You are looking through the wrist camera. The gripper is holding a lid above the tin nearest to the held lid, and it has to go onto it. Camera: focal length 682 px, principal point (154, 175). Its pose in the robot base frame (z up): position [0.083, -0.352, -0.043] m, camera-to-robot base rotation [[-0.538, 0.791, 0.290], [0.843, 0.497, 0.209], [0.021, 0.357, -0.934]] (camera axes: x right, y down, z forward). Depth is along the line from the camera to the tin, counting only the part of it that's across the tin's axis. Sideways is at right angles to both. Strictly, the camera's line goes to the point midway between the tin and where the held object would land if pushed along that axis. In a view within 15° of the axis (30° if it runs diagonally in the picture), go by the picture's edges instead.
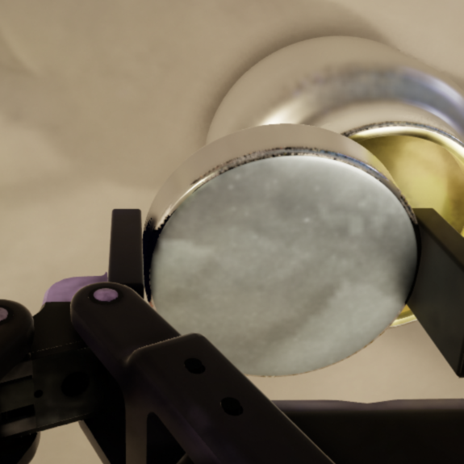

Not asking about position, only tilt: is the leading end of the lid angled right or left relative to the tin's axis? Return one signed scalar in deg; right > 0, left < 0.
+3

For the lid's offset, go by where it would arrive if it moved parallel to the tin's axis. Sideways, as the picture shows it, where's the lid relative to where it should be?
Too far left

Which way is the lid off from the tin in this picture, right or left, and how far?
Left, 24.5 mm

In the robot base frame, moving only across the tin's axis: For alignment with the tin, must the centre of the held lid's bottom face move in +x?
No

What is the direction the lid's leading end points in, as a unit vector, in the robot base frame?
[-0.09, -0.06, -0.99]

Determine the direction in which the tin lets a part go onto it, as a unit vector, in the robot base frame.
[0.00, 0.00, -1.00]

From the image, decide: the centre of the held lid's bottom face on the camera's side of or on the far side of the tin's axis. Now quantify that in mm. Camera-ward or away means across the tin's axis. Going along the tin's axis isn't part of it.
16.1 mm to the camera's side

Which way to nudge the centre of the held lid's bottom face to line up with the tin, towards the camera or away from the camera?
Away

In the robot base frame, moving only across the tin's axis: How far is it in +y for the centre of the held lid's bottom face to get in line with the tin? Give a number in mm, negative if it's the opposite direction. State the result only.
+25.1

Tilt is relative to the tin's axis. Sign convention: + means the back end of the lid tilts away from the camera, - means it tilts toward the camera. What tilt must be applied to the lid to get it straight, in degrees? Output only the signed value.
-5

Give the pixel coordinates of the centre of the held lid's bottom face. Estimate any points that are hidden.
(272, 242)

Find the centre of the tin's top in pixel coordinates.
(383, 233)

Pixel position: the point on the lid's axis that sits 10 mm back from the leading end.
(280, 266)

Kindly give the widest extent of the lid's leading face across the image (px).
264

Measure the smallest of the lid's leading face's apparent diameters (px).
217

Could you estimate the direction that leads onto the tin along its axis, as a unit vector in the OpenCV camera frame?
[-0.02, -0.36, 0.93]

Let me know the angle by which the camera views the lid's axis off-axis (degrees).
35

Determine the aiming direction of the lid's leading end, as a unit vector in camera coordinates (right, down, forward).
[-0.02, -0.46, 0.89]

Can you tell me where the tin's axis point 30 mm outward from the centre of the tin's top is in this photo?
(430, 294)

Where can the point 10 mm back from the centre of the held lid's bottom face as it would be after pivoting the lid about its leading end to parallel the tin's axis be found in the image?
(280, 262)

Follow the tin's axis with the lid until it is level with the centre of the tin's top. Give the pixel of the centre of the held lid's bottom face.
(268, 231)

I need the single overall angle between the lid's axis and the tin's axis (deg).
6

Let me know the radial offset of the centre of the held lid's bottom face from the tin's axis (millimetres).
29.3
